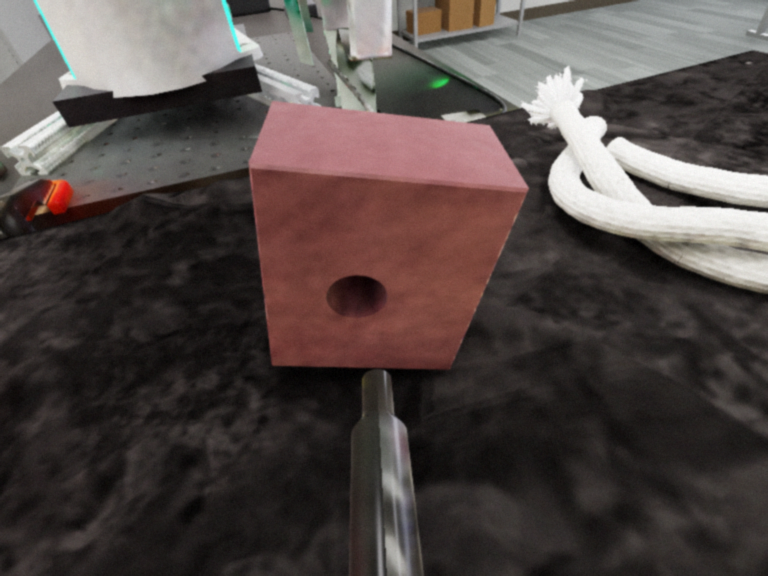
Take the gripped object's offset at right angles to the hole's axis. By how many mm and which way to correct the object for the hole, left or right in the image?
4 mm left

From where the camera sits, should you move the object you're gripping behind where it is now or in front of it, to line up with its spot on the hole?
Behind

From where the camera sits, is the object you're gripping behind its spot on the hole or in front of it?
In front

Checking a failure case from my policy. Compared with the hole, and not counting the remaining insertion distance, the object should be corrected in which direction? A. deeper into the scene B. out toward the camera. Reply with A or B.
A

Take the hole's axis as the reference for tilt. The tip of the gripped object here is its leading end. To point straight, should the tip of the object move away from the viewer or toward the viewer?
toward

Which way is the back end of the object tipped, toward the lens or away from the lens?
Toward the lens

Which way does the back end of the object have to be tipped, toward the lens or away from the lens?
Away from the lens
